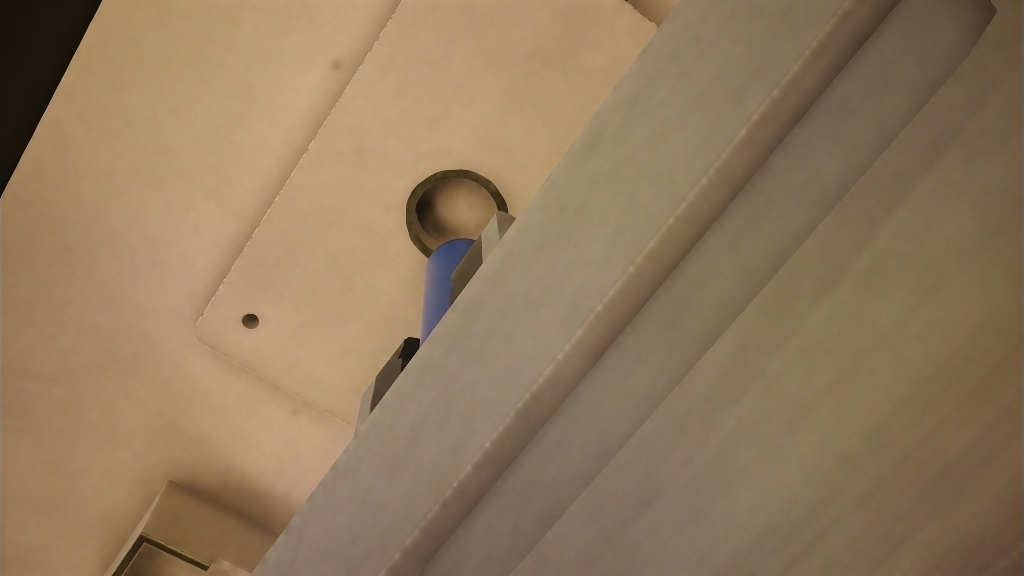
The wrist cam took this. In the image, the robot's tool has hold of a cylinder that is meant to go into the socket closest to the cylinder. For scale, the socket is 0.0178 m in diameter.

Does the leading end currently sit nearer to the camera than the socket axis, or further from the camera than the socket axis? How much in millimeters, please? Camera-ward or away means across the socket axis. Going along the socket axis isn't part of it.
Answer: further, 10.0 mm
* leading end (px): (463, 273)
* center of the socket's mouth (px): (456, 218)
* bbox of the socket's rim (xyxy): [413, 177, 498, 258]
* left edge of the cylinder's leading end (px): (425, 272)
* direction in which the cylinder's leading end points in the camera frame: [-0.06, -0.41, 0.91]
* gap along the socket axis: 5.6 mm
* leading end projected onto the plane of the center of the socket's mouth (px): (463, 263)
